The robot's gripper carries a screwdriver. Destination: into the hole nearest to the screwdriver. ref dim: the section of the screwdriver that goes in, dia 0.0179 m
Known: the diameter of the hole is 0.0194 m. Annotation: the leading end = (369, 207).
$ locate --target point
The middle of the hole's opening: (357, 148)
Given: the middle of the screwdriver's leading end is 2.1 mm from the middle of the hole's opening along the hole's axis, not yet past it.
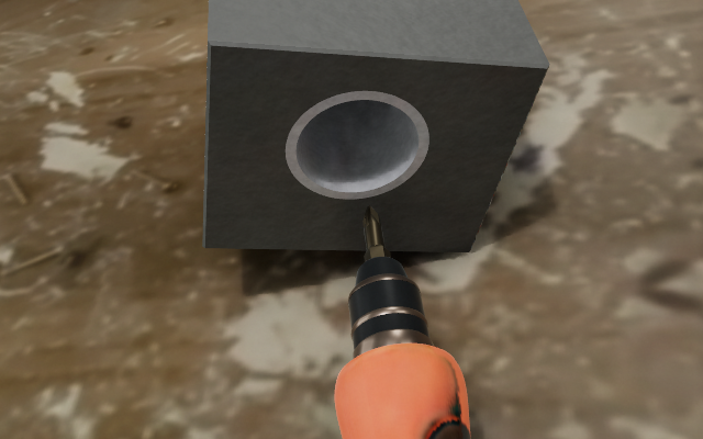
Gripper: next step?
Move the screwdriver 11.5 mm towards the camera. Then slide it straight in.
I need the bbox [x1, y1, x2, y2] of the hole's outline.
[296, 99, 418, 192]
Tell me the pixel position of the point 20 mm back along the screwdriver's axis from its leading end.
(385, 306)
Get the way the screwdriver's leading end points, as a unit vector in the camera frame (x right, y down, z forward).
[-0.11, -0.75, 0.65]
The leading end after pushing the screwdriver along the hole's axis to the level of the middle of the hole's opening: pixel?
(367, 198)
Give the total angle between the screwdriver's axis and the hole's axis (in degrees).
2
